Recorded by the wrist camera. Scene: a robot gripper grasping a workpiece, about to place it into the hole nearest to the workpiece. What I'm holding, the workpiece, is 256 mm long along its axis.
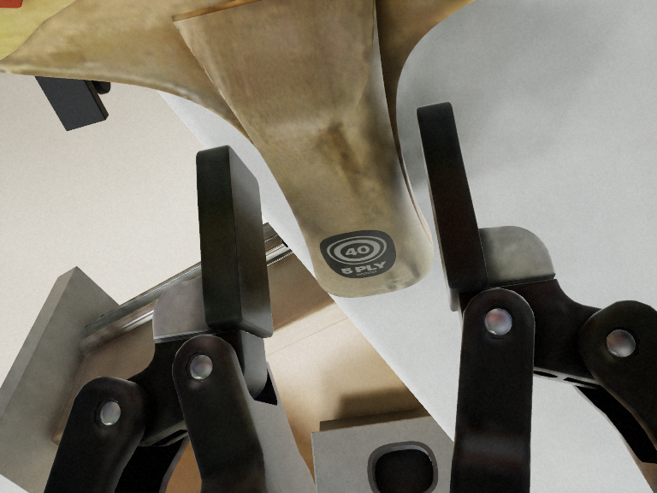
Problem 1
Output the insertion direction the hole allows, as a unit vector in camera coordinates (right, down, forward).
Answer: [0.17, 0.42, 0.89]
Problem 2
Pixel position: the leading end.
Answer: [372, 253]
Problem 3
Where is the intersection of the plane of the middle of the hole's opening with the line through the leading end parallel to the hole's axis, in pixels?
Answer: [420, 431]
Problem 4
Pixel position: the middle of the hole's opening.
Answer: [402, 470]
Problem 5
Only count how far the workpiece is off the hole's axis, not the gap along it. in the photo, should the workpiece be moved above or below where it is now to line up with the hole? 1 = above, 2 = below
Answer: 2
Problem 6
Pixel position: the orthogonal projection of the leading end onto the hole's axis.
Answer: [325, 342]
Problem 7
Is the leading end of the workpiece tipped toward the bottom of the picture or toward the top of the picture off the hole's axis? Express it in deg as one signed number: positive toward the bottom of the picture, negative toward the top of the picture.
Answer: -1
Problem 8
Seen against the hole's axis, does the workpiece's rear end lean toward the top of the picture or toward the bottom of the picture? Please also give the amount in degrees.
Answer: Down, 1°
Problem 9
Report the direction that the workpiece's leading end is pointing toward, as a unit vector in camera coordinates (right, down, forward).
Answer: [0.18, 0.39, 0.90]
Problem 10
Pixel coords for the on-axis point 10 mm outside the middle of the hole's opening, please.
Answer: [401, 469]
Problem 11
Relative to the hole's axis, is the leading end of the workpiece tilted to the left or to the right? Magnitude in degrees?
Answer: Right, 1°
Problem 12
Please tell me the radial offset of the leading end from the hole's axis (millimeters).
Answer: 28.1 mm
